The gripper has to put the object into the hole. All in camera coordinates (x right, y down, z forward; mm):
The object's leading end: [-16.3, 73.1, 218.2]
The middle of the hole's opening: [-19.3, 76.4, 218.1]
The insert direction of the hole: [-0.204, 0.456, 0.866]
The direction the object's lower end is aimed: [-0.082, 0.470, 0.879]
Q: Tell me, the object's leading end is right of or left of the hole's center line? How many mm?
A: 2.7 mm right
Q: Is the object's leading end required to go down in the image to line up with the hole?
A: yes
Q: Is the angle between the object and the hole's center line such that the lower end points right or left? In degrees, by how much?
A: 7° right
